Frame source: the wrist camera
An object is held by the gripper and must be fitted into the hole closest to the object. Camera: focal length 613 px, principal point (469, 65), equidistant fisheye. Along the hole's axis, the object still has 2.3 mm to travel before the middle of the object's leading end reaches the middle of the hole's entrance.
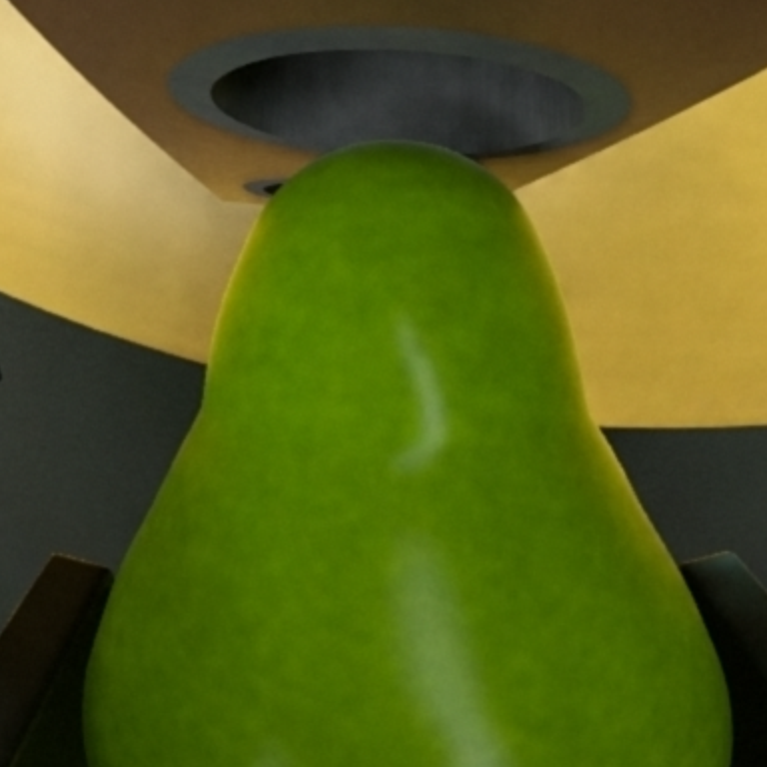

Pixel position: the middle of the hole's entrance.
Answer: (398, 117)

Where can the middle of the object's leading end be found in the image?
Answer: (397, 150)

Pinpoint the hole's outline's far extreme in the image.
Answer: (397, 154)

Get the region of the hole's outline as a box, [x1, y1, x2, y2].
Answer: [211, 49, 586, 154]

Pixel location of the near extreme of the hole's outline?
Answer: (401, 49)

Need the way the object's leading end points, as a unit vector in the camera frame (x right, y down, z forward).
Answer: [-0.01, -0.92, 0.38]

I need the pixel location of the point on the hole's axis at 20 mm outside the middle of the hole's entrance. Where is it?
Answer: (392, 322)

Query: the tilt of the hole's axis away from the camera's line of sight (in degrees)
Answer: 75°

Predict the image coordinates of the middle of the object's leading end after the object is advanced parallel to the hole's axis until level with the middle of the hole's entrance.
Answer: (398, 128)

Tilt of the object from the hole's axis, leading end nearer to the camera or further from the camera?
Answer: further

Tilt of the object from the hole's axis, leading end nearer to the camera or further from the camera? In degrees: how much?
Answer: further, 3°

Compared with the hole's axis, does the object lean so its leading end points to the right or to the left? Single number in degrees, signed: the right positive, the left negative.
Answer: -1

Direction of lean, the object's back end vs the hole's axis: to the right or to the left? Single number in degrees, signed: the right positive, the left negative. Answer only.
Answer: 1

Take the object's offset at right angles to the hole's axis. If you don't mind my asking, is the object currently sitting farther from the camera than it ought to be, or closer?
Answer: farther

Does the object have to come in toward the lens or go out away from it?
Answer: in
